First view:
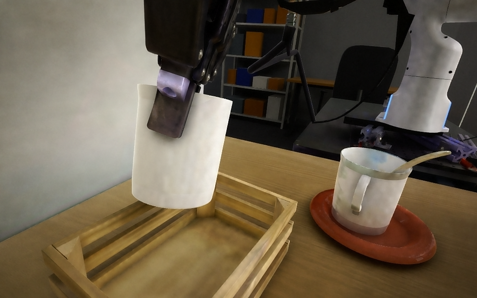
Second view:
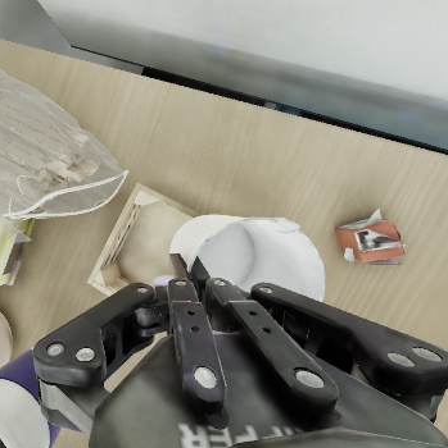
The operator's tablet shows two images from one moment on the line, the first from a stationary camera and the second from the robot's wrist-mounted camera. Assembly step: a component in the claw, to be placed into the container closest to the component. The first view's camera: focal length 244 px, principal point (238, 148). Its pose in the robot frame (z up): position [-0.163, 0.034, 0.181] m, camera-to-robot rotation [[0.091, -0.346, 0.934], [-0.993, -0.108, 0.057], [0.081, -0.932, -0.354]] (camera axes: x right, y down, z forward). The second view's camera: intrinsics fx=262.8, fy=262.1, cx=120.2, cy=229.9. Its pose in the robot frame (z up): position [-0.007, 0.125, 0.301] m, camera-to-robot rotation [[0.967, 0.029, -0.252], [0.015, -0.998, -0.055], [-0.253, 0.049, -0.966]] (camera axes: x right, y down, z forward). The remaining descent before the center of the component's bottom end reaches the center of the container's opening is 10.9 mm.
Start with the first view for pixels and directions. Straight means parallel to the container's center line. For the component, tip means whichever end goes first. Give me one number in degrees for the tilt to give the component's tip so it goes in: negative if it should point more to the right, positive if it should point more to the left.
-8°
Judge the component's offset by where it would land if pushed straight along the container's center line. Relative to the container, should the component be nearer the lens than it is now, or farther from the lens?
Nearer
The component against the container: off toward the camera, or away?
away
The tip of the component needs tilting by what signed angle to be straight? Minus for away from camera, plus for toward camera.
-11°
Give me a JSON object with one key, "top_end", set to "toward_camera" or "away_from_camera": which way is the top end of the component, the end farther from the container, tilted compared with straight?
{"top_end": "away_from_camera"}
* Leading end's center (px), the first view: (173, 193)
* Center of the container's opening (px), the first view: (195, 220)
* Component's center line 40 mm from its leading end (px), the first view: (180, 146)
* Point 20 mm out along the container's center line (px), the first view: (196, 198)
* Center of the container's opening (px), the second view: (185, 276)
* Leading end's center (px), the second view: (208, 253)
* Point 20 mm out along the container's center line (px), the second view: (185, 281)
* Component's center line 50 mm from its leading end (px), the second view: (231, 269)
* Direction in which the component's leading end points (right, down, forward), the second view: [0.04, -0.13, 0.99]
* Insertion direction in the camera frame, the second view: [0.25, -0.05, 0.97]
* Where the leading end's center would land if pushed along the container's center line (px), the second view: (207, 251)
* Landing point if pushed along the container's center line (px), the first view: (173, 204)
